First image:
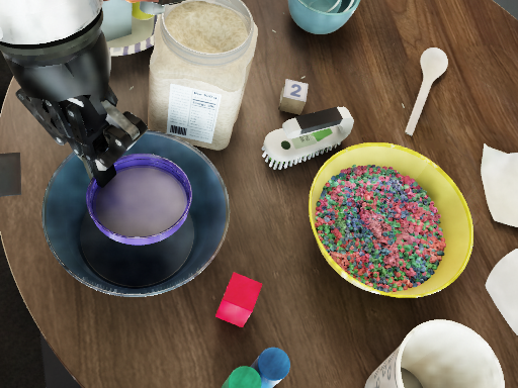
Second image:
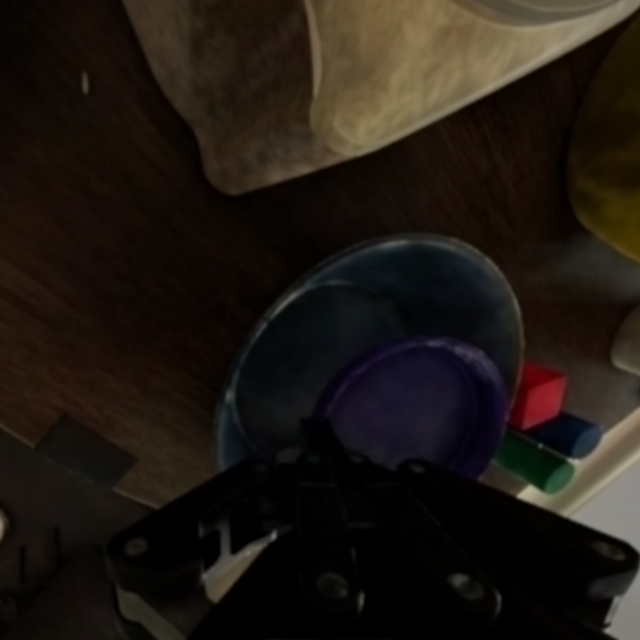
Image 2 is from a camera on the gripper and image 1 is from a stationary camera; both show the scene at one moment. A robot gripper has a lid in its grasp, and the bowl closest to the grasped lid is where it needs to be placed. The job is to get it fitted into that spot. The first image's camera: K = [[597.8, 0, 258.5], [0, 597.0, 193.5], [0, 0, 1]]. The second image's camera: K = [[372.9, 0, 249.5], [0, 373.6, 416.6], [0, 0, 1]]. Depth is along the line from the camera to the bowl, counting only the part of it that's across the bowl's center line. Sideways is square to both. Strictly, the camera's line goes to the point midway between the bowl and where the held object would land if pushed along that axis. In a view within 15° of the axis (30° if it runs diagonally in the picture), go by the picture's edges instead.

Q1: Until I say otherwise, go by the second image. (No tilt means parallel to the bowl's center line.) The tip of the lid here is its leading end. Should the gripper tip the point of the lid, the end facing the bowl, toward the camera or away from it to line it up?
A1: Toward the camera

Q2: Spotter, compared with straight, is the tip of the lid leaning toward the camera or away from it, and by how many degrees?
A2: Away from the camera, 8°

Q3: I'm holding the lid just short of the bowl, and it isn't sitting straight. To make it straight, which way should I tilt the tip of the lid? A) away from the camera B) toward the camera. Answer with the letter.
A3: B

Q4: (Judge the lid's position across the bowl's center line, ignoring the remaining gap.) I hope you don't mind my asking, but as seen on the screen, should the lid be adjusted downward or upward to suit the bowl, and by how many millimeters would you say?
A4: Downward, 2.6 mm
